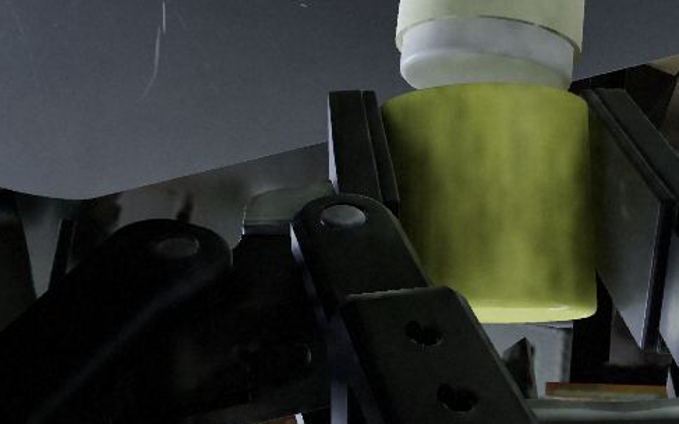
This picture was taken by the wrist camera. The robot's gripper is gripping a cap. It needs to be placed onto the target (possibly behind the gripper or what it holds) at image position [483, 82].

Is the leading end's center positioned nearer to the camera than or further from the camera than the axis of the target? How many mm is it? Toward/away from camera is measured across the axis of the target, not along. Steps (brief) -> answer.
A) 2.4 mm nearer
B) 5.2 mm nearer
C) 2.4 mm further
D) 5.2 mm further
Leading end at (481, 109), target at (483, 82)
Gap along the axis ≈ 3.5 mm
Pushed straight on, it lands at (483, 87)
Its miss has a component of 5.4 px further from the camera
Scale that way ≈ 2.21 px/mm
Offset = 5.4 / 2.21 = 2.4 mm
So: C
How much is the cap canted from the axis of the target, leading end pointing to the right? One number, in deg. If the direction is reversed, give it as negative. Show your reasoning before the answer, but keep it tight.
Leading end at (481, 109)
20 mm back along its center line: (485, 246)
If it were straight, that would be at (468, 243)
The difference has a component of 17.4 px to the right
At about 7.15 px/mm, that's 17.4 / 7.15 = 2.4 mm
Its tail end leans asin(2.4 / 20) = 7° that way, so its leading end points to the left
So: -7
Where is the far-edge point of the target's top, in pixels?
(481, 108)
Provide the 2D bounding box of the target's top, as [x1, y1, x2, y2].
[400, 51, 571, 109]
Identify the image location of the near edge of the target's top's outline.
(486, 52)
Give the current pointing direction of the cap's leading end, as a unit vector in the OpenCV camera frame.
[0.01, -0.96, 0.27]
